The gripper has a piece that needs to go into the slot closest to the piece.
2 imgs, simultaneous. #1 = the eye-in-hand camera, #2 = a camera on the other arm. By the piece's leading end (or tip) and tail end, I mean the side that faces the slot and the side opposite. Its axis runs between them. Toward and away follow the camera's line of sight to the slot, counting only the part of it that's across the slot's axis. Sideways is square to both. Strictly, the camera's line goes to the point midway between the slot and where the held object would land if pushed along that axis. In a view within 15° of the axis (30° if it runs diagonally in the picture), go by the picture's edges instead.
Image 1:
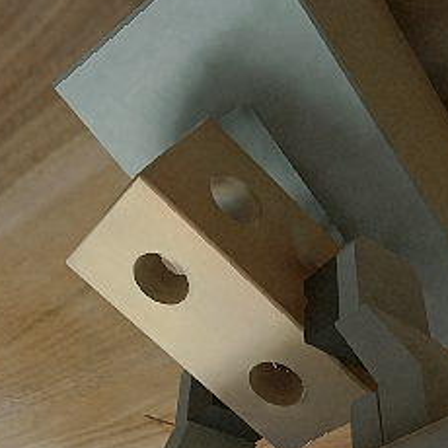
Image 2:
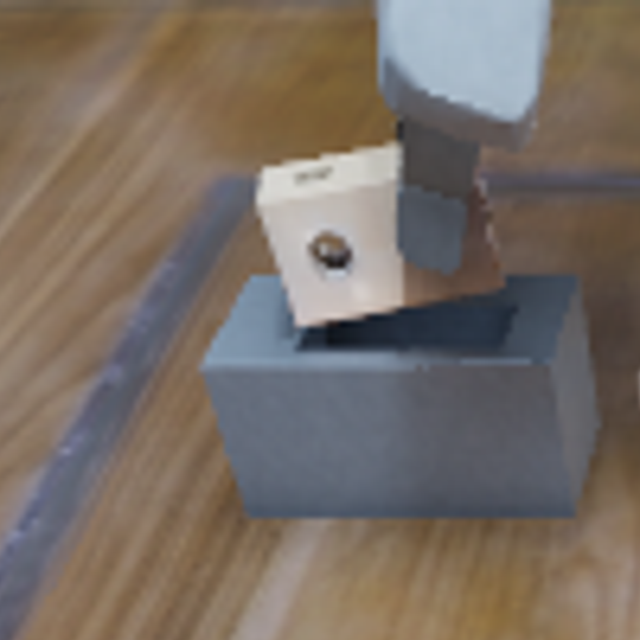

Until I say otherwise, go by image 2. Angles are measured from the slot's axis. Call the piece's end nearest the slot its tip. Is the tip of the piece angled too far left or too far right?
Too far right
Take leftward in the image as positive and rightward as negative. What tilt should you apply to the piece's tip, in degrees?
4°
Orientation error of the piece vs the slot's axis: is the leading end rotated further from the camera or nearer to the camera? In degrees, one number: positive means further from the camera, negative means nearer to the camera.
-4
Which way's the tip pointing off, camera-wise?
Toward the camera.
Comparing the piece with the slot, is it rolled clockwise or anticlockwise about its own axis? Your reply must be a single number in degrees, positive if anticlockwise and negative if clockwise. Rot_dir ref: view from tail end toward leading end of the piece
13
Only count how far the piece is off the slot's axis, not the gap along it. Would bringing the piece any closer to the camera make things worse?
No
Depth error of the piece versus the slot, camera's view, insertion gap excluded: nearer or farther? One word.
farther
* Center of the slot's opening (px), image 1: (277,239)
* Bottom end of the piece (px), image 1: (271,254)
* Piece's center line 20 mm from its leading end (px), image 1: (239,303)
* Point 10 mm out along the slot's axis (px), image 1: (263,264)
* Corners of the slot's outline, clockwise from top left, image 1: (152,162), (246,102), (396,312), (300,343)
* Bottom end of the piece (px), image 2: (399,291)
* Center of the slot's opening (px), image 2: (408,326)
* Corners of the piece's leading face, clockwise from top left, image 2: (299,293), (498,255), (503,290), (297,329)
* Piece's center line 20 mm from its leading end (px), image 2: (377,209)
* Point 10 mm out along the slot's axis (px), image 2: (399,287)
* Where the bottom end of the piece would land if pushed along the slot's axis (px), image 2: (406,323)
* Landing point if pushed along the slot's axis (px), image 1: (281,233)
